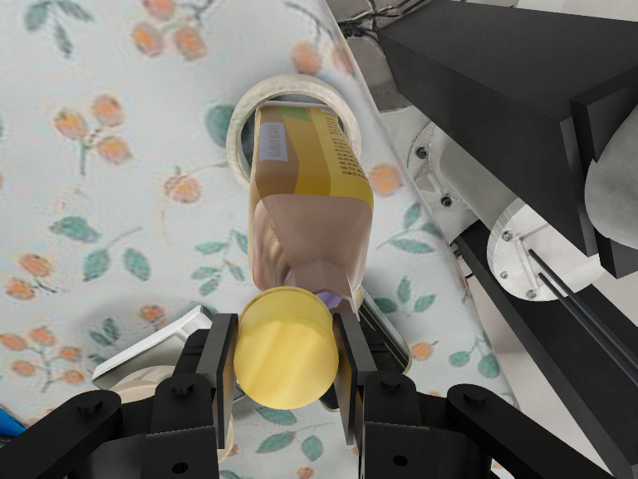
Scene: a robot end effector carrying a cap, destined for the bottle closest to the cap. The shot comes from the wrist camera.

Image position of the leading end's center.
[285, 332]
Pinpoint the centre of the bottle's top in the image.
[322, 320]
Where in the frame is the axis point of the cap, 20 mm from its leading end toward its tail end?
[286, 361]
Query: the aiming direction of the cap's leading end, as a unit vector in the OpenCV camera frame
[-0.08, -0.24, 0.97]
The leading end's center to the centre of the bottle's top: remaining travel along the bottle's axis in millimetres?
6 mm
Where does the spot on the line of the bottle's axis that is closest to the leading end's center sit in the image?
[323, 330]
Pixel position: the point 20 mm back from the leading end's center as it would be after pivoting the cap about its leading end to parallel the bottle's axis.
[287, 376]
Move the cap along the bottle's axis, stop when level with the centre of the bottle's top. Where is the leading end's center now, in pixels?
[285, 321]
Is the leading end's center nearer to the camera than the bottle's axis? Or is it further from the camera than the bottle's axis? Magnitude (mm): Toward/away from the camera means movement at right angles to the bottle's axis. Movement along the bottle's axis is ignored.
nearer, 1 mm
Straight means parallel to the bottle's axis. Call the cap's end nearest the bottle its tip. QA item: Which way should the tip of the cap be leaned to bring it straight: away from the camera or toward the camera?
The tip should be leaned 15° toward the camera.
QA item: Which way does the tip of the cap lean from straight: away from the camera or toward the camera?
The tip leans 15° away from the camera.
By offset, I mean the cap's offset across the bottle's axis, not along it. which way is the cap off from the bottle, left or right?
left
